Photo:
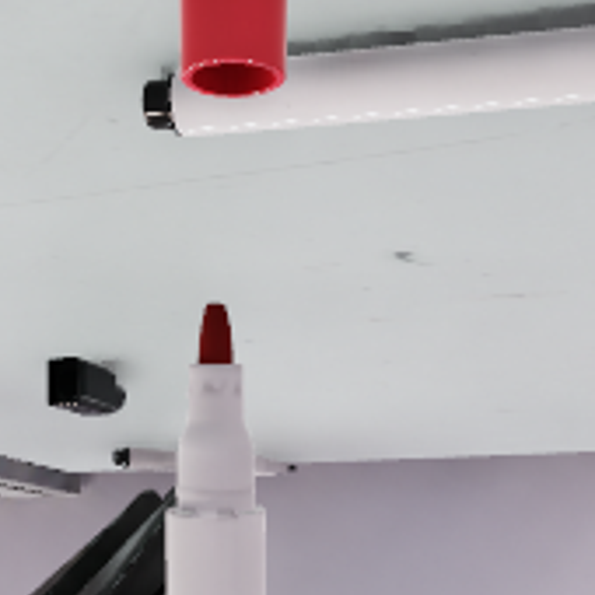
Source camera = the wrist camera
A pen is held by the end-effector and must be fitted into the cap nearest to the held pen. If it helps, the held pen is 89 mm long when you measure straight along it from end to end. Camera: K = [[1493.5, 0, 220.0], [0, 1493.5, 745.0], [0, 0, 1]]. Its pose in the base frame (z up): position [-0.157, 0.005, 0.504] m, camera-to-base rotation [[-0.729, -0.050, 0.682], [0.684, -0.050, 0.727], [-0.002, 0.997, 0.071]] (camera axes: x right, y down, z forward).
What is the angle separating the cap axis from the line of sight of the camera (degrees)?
70.0°

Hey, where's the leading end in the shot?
(215, 302)

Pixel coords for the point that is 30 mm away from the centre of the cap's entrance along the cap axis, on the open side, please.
(232, 427)

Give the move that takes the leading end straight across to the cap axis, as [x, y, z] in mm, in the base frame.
[-1.1, 1.0, 0.0]

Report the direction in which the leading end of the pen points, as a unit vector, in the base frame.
[-0.14, -0.16, -0.98]

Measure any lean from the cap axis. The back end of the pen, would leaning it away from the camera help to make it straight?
No

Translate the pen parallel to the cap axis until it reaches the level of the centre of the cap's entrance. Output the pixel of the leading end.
(216, 79)

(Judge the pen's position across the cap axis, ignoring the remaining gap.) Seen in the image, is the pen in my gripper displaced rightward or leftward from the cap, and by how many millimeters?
Leftward, 1.5 mm

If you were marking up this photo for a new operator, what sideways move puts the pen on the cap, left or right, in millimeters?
Right, 1.5 mm

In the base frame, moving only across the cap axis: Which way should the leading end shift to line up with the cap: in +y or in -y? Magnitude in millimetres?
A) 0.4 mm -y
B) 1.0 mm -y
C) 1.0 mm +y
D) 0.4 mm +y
C

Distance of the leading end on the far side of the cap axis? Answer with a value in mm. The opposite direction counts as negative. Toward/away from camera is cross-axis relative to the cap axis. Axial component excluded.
0.0

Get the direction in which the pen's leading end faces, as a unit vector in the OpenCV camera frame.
[0.00, -0.96, -0.28]

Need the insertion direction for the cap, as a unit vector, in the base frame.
[0.00, 0.00, -1.00]

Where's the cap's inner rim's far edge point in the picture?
(233, 94)

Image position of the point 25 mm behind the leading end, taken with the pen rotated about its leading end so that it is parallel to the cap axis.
(215, 587)

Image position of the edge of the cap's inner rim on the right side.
(276, 79)

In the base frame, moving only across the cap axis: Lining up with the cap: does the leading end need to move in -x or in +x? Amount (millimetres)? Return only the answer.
-x, 1.1 mm

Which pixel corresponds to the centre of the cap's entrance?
(233, 79)

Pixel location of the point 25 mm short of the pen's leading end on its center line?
(216, 583)

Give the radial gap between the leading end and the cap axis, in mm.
1.5 mm
